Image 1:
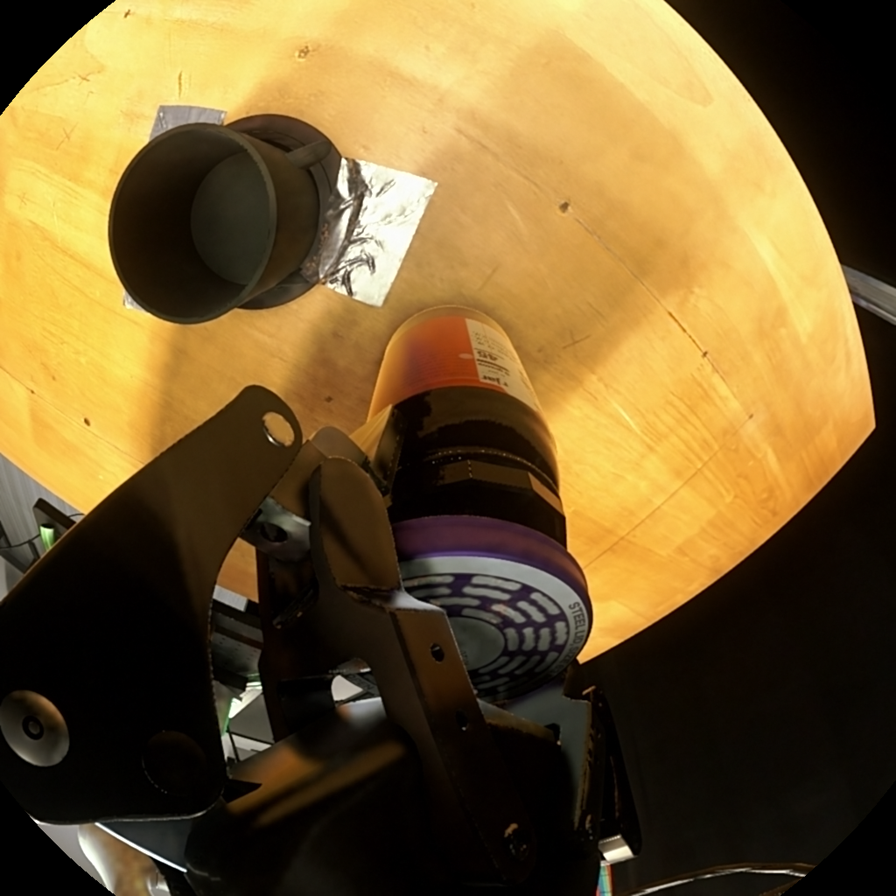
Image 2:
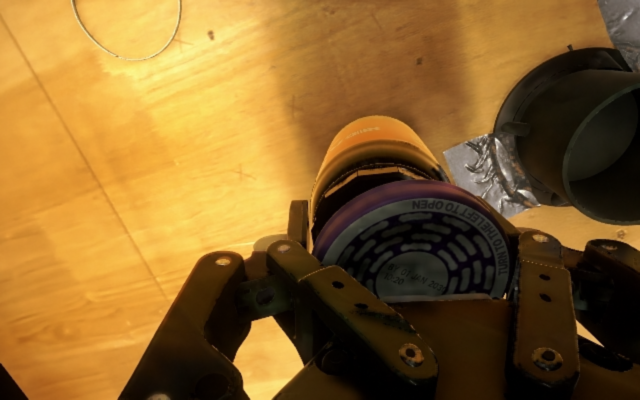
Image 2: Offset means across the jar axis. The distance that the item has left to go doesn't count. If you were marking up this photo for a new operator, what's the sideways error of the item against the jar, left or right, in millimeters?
Right, 6.4 mm
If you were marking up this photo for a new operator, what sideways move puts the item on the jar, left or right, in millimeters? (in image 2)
Left, 6.4 mm
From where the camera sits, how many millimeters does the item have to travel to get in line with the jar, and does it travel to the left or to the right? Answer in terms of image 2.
6.4 mm, to the left
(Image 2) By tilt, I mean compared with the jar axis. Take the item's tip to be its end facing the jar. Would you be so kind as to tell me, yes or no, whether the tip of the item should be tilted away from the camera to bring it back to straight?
Yes
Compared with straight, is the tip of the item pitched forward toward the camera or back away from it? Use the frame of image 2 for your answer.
The tip is pitched forward toward the camera.
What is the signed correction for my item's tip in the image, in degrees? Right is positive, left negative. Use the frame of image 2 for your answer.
7°
